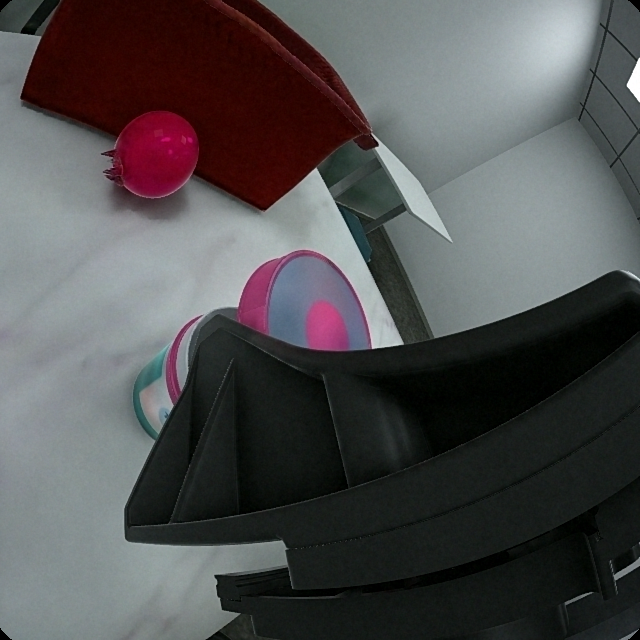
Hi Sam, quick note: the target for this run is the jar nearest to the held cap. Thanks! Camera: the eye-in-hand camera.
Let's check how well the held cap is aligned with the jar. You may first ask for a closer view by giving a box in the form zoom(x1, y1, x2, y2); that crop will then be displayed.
zoom(90, 170, 390, 470)
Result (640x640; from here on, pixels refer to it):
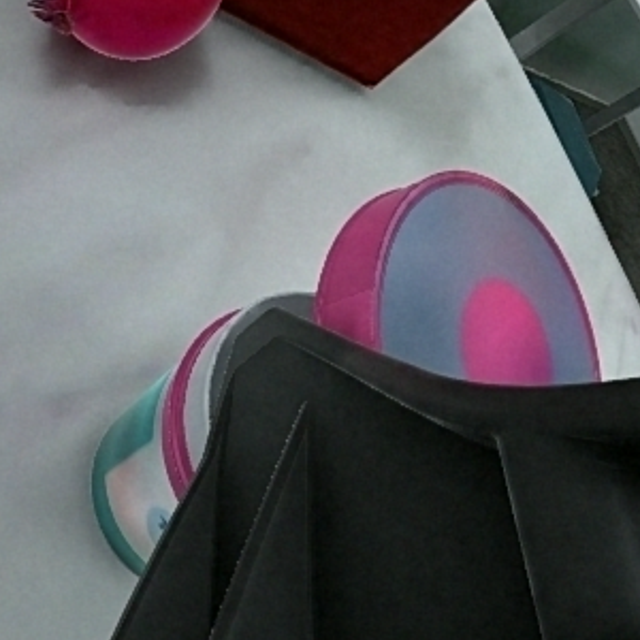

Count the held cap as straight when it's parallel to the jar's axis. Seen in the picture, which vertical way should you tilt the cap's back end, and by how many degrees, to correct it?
Up, 10°

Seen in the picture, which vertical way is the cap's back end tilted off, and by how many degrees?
Down, 10°

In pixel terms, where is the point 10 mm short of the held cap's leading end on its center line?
[500, 357]

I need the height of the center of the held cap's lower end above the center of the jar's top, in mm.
39.5 mm

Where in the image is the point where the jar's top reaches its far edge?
[423, 383]

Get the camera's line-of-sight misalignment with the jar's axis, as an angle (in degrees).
41°

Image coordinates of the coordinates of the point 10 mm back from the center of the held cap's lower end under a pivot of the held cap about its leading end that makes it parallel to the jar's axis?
[498, 348]

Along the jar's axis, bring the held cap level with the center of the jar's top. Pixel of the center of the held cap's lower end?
[339, 423]

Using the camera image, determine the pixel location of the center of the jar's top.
[336, 423]

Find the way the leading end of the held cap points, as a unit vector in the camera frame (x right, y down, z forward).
[-0.80, 0.22, 0.56]

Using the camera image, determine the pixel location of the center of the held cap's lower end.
[459, 366]
